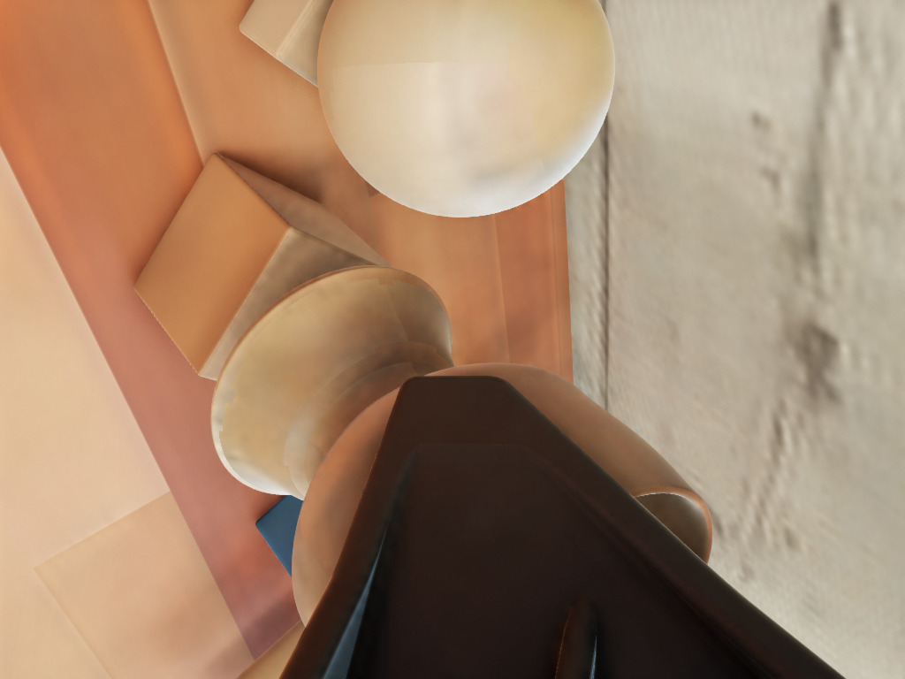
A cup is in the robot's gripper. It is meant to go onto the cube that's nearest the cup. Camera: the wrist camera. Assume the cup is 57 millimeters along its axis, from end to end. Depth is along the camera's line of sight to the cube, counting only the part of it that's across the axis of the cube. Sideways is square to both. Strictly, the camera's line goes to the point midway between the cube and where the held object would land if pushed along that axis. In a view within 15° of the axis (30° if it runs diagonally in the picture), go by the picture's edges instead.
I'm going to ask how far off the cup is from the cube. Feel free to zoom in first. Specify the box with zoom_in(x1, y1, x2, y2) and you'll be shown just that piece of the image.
zoom_in(0, 150, 470, 620)
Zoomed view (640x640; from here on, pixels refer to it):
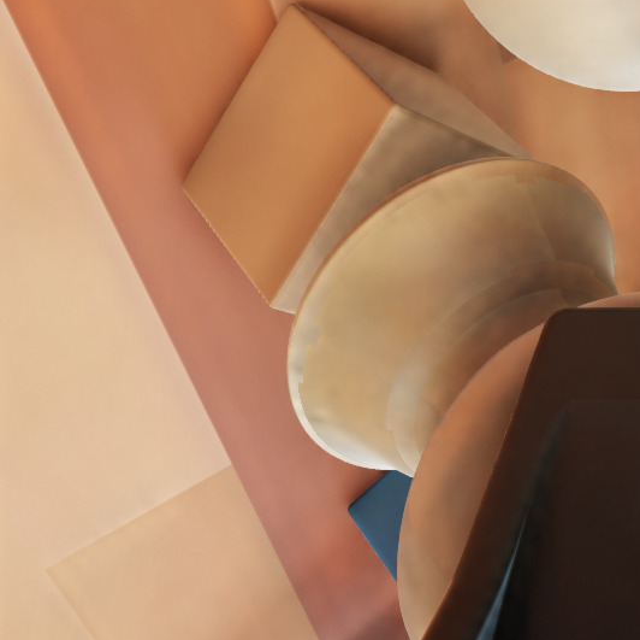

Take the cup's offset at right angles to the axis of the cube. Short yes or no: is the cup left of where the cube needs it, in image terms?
Yes

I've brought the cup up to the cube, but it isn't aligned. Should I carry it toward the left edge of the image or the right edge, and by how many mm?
The right edge, 2.6 mm

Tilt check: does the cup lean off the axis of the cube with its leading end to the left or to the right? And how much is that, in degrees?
0°

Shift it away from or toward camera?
Away

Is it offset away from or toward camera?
Toward
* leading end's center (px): (452, 311)
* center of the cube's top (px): (417, 239)
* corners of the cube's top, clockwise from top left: (398, 102), (554, 177), (433, 357), (266, 307)
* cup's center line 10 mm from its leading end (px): (497, 362)
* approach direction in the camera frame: [-0.57, -0.52, 0.64]
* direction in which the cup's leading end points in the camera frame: [-0.56, -0.53, 0.64]
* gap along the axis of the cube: 0.0184 m
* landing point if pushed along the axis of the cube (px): (378, 228)
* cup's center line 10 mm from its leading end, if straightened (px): (497, 361)
